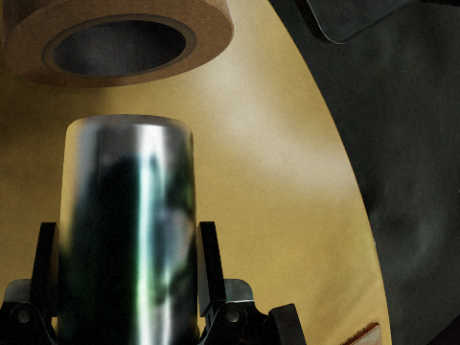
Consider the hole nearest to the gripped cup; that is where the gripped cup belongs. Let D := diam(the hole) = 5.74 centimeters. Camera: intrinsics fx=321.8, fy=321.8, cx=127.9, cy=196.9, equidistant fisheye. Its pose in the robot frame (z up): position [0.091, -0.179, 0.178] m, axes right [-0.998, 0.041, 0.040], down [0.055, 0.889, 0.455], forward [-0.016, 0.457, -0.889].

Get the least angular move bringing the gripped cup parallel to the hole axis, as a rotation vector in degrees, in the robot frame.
[3, -3, 7]
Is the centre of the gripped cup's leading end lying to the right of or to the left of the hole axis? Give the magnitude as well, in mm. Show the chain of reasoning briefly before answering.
Leading end at [129, 122], hole at [119, 52]
Gap along the axis ≈ 31.8 mm
Pushed straight in, it lands at [121, 52]
Its miss has a component of 1.5 px to the right
Scale that way ≈ 2.33 px/mm
Offset = 1.5 / 2.33 = 0.6 mm
Answer: Right, 0.6 mm
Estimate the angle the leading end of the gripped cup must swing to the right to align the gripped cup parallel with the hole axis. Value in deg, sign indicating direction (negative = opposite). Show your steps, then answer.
Leading end at [129, 122]
50 mm back along its center line: [127, 243]
If it were straight, that would be at [143, 243]
The difference has a component of 15.7 px to the left
At about 2.4 px/mm, that's 15.7 / 2.4 = 6.5 mm
Its rear end leans asin(6.5 / 50) = 7° that way, so its leading end points to the right
Answer: -7
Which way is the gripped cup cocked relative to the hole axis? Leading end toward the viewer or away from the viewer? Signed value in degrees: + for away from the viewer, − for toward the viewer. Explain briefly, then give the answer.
If it were straight, the gripped cup would be seen about 79° from end-on
It's seen about 81° from end-on
Its rear end leans 81 - 79 = 2° away from the viewer, so its leading end points toward the viewer
Answer: -2
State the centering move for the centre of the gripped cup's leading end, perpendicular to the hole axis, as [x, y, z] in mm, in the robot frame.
[0.6, -0.1, 0.2]
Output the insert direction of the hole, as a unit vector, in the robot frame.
[0.06, -0.90, -0.43]
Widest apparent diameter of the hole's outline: 134 px
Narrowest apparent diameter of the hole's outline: 53 px
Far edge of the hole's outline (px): [122, 74]
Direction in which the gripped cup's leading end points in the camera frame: [0.01, -1.00, -0.08]
